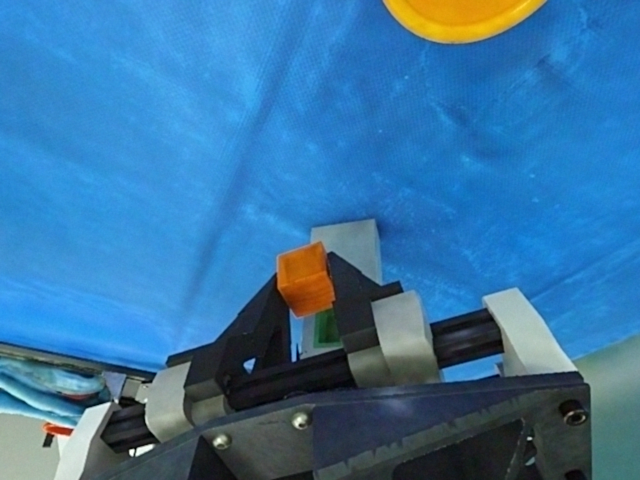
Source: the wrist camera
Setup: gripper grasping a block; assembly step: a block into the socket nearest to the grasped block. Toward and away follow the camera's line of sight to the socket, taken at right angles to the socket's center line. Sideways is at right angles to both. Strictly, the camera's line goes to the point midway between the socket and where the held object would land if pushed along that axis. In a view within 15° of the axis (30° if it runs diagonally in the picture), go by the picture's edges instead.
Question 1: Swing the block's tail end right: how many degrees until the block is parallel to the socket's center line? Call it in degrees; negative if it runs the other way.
0
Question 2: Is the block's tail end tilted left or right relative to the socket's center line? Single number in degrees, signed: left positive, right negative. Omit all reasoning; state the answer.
0
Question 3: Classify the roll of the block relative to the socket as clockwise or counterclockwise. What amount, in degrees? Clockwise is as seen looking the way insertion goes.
Counterclockwise, 12°
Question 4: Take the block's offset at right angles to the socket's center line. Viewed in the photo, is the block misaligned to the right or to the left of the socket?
Left
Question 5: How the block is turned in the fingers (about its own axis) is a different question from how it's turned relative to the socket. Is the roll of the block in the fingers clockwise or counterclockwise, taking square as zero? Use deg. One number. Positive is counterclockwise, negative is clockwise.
1
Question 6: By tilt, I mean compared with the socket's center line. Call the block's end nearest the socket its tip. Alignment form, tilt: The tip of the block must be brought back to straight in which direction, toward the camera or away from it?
The tip must be brought back 10° away from the camera.
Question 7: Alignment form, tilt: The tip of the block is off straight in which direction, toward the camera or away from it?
The tip is off straight by 10° toward the camera.
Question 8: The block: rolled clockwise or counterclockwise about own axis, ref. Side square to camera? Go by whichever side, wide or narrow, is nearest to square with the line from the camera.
Clockwise
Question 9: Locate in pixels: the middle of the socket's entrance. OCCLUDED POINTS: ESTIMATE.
[340, 321]
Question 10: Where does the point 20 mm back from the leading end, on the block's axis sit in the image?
[303, 269]
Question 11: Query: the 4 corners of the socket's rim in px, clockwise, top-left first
[320, 304], [361, 300], [362, 340], [318, 343]
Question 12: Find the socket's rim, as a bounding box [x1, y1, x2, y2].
[318, 300, 362, 343]
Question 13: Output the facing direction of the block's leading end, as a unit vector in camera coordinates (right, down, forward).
[0.33, 0.74, 0.59]
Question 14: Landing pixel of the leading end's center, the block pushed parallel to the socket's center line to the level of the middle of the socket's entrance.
[332, 324]
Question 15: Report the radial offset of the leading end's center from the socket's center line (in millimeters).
5.2 mm
